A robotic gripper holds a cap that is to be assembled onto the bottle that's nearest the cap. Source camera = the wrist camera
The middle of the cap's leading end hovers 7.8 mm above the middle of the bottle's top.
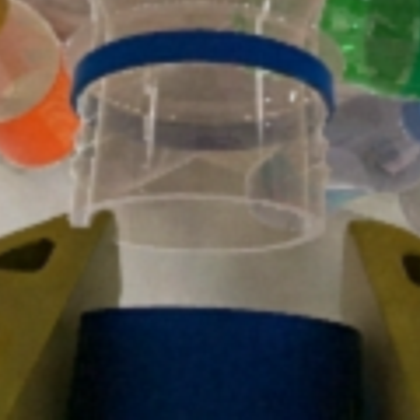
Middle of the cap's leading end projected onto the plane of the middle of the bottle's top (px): [218, 240]
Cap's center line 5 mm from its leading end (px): [211, 391]
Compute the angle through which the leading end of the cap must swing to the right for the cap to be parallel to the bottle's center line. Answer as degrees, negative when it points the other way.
-0.6
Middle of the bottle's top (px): [198, 229]
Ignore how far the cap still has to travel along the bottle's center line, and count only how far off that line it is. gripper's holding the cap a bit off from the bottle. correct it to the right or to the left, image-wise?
to the left
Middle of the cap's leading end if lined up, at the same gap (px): [193, 321]
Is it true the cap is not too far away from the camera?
No
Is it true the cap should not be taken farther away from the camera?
Yes
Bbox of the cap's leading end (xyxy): [66, 305, 362, 346]
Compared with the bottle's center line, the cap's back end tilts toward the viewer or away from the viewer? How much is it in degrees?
0.5° toward
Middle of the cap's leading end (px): [214, 329]
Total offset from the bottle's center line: 5 mm
